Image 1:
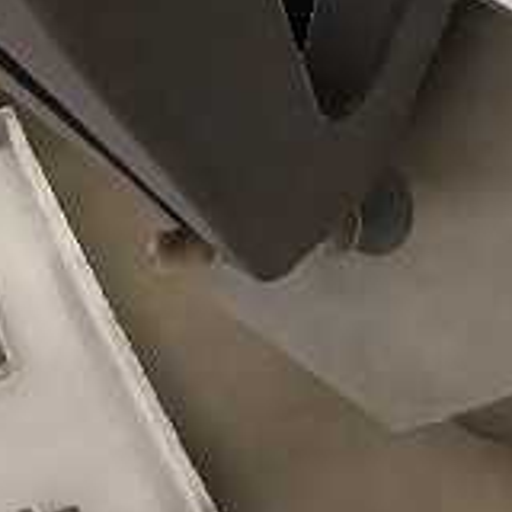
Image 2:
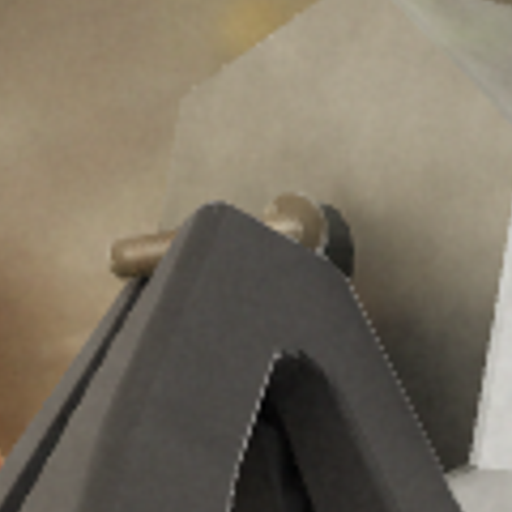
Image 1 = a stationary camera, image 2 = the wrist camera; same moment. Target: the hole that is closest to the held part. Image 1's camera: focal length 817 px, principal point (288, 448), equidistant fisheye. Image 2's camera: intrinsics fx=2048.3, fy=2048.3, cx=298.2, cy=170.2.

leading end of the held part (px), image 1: (335, 223)
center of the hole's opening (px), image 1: (362, 202)
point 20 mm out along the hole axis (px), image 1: (223, 295)
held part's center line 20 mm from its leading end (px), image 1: (196, 246)
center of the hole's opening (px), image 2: (311, 262)
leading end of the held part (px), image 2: (303, 227)
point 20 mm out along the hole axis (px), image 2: (127, 234)
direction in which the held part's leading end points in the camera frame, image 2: [0.60, -0.08, 0.79]
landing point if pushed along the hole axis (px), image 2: (315, 229)
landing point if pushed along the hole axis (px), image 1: (343, 218)
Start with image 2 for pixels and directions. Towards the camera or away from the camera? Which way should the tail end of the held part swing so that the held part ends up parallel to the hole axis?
away
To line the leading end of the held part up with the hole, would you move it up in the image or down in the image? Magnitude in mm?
down, 2.9 mm
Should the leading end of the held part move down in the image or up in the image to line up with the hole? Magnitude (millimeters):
down, 2.9 mm
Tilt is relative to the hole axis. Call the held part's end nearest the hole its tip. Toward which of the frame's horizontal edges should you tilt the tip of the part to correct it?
Toward the bottom edge
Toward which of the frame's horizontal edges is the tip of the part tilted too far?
Toward the top edge
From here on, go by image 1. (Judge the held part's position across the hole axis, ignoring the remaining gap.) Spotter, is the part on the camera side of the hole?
No
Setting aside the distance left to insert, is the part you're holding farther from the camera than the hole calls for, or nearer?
Farther
